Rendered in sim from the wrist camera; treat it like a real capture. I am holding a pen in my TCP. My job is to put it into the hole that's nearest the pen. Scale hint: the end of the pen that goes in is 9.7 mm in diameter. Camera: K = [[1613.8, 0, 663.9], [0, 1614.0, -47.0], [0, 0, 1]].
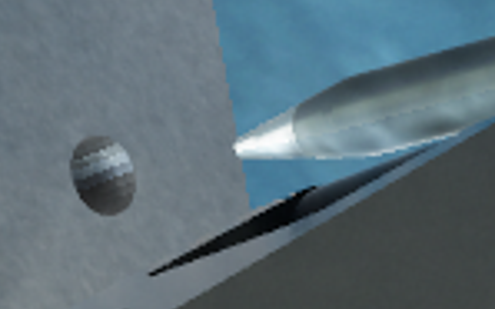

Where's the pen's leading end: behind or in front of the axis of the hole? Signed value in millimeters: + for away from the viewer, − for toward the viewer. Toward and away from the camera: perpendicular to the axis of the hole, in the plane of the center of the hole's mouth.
+2.1

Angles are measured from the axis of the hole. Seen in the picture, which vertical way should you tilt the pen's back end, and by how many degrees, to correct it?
Up, 4°

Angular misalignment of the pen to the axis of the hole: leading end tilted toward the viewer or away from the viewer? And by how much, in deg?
8° away
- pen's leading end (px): (243,147)
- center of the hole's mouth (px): (103,175)
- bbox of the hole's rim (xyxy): [70, 135, 135, 216]
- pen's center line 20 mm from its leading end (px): (359,116)
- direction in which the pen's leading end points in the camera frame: [-0.82, 0.25, 0.52]
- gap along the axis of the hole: 20.6 mm
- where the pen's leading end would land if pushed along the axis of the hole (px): (123,193)
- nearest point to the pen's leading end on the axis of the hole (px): (224,129)
